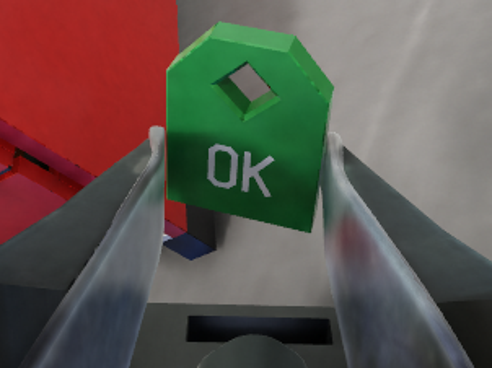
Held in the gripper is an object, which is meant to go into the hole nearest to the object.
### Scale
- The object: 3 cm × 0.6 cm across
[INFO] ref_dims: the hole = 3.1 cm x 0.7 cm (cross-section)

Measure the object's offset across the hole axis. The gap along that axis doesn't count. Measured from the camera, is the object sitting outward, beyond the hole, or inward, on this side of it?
Outward
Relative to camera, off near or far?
Far
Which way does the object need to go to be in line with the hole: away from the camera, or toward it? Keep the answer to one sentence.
It needs to go toward the camera.
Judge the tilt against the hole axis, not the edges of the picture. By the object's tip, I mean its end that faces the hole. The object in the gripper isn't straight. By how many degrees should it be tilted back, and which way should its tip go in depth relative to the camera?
5°, tip toward the camera
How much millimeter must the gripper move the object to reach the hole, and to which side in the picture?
5.5 mm to the right
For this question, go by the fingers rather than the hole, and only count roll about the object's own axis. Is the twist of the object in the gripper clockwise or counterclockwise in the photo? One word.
clockwise
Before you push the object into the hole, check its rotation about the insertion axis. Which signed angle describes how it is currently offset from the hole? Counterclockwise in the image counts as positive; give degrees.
-16°
